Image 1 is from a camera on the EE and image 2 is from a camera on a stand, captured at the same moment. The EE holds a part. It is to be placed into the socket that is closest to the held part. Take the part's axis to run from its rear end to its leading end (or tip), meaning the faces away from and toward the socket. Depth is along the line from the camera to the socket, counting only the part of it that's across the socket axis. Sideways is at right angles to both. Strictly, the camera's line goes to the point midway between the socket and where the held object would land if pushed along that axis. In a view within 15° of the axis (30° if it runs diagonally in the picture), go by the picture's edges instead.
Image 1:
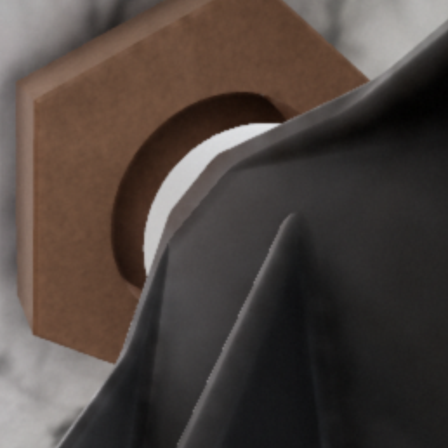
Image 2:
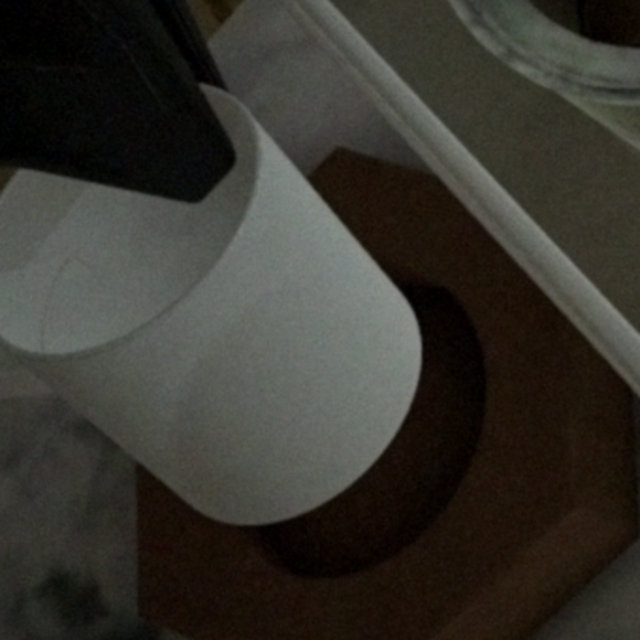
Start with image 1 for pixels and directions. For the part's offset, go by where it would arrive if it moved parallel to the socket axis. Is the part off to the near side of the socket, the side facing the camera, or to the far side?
far
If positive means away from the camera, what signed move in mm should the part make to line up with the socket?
-0.7 mm
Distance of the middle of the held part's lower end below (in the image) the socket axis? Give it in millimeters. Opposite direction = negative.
0.5
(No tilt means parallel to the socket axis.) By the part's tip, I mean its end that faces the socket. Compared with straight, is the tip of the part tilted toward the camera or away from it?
The tip is tilted 14° away from the camera.
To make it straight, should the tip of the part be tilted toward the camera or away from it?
The tip should be tilted 14° toward the camera.
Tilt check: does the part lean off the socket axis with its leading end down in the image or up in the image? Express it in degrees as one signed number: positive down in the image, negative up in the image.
1
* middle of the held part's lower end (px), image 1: (256,240)
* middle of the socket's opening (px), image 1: (227,214)
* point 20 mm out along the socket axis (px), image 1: (279,254)
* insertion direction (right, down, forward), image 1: [-0.40, -0.37, 0.84]
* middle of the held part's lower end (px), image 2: (297,400)
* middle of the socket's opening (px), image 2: (344,417)
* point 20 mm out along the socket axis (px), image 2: (266,377)
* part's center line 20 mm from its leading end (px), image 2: (223,327)
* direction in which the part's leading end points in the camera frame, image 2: [0.49, 0.53, 0.70]
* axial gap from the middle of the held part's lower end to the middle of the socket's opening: 11.5 mm
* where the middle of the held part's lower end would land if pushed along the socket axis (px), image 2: (341,422)
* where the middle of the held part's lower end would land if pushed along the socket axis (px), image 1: (228,218)
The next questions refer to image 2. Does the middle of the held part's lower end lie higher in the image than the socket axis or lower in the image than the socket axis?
lower
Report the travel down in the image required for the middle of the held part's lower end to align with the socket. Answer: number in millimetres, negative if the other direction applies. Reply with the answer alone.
-0.9
